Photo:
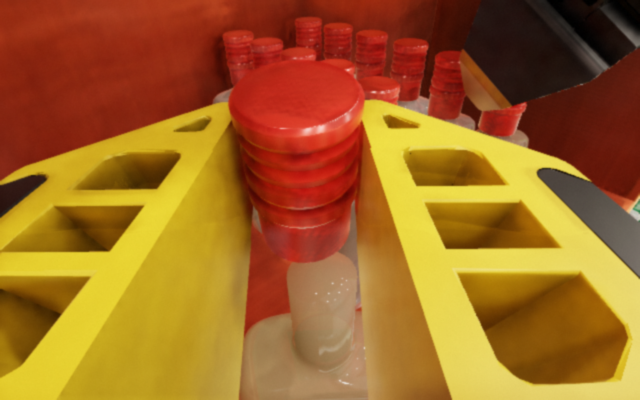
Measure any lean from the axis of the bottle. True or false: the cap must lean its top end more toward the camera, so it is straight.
False

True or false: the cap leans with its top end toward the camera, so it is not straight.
True

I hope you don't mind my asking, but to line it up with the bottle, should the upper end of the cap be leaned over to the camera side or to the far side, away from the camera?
Far side

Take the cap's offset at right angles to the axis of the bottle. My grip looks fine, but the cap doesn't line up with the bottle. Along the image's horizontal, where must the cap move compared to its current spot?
To the right of it.

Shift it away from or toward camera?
Toward

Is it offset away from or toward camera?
Away
